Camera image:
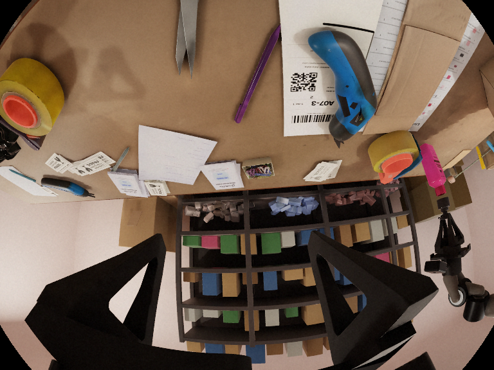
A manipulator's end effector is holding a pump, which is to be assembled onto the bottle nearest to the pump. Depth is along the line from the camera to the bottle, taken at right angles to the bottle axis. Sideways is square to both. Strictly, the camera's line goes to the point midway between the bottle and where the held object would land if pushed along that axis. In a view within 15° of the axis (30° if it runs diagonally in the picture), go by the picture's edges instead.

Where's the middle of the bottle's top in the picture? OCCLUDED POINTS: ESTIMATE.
(441, 194)
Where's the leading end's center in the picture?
(442, 199)
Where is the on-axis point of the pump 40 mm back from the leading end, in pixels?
(445, 215)
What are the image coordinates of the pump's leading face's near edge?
(442, 198)
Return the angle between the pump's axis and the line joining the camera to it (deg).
82°
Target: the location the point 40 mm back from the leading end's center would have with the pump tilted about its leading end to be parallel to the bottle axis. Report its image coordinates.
(446, 214)
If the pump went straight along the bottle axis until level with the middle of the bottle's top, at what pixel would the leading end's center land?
(441, 194)
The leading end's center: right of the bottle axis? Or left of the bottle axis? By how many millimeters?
Unclear from this view: somewhere between 11.0 mm left and 2.0 mm right. A closer look or another angle would help.
